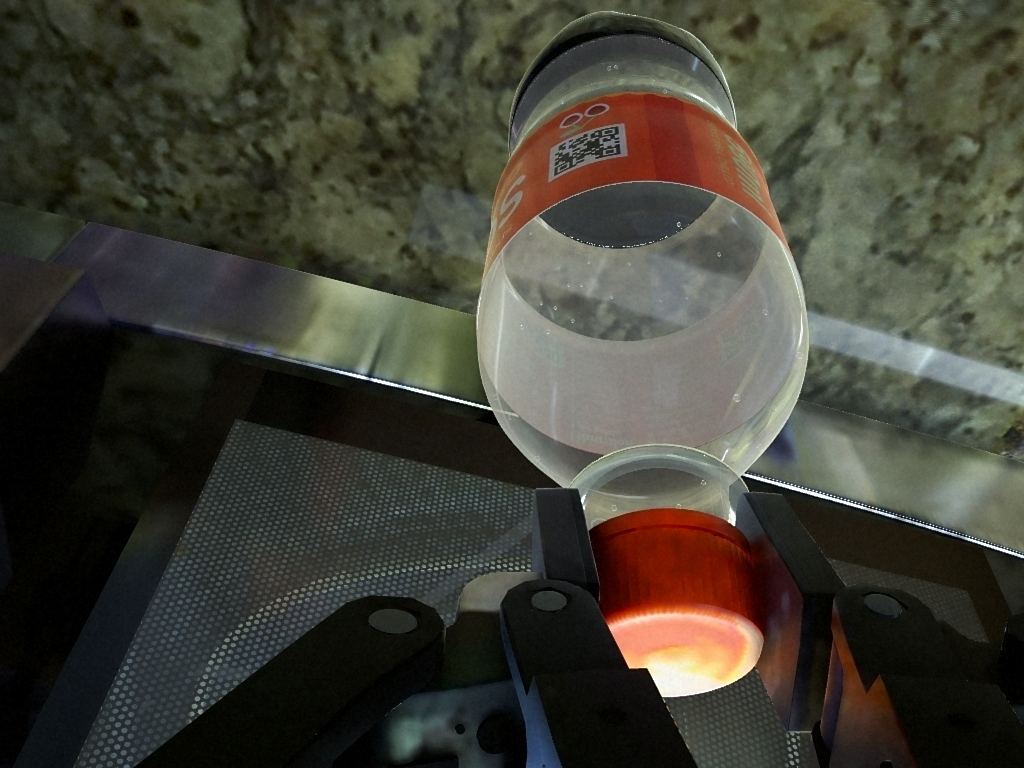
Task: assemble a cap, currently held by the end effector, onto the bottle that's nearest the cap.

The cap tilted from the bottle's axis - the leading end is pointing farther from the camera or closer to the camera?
Closer
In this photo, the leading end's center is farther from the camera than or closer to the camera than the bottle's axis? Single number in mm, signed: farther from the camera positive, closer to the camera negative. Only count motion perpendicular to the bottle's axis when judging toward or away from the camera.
-0.3
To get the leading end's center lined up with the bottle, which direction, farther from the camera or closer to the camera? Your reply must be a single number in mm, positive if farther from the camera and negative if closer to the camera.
0.3
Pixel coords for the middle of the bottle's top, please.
(655, 524)
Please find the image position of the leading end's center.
(659, 561)
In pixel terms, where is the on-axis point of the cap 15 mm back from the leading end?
(667, 646)
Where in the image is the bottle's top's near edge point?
(649, 449)
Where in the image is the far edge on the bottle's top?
(661, 591)
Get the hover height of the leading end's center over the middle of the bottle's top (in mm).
8.9 mm
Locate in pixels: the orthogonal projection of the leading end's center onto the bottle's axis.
(659, 563)
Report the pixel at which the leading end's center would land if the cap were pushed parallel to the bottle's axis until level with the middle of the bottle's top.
(656, 523)
